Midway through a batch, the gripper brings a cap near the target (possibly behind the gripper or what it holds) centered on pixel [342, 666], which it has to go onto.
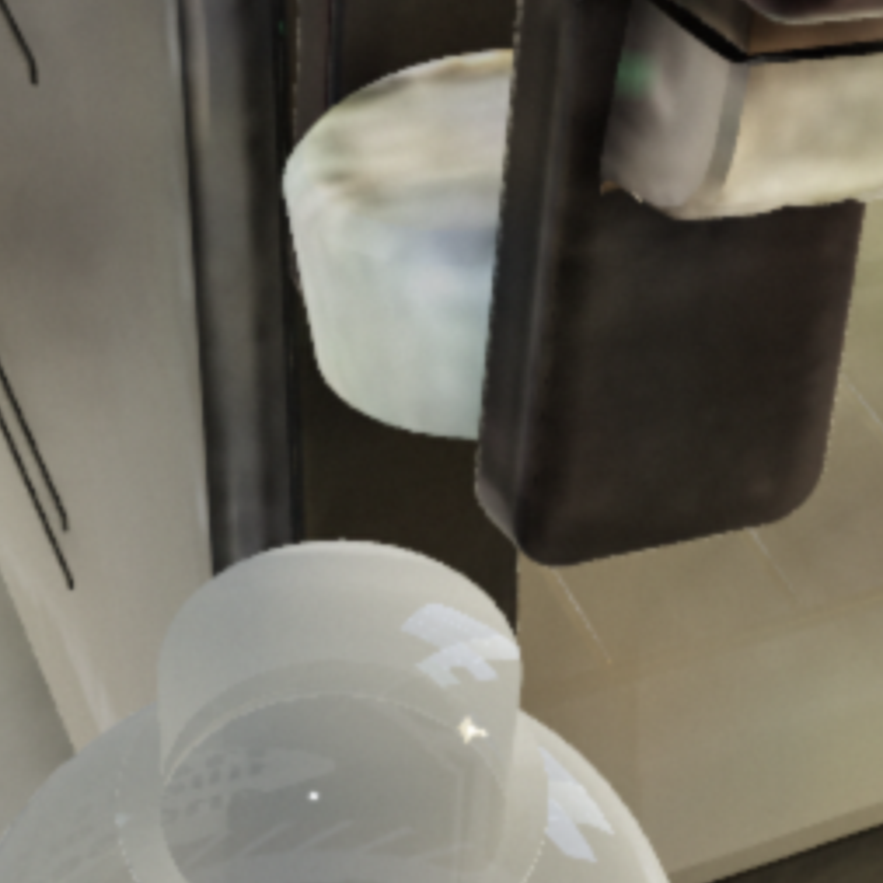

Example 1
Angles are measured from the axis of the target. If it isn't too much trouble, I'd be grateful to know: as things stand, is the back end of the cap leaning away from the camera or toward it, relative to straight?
Away
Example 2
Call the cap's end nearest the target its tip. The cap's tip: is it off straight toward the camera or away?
Toward, by 8°.
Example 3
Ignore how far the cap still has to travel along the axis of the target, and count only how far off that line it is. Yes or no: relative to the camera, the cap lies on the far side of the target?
Yes
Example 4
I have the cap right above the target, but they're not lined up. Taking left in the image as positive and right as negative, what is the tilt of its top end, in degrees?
11°
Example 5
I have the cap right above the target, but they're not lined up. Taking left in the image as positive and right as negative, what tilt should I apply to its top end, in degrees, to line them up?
-11°
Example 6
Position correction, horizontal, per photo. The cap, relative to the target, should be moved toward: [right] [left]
Left
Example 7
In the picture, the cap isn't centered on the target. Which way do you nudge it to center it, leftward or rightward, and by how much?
Leftward, 10 mm
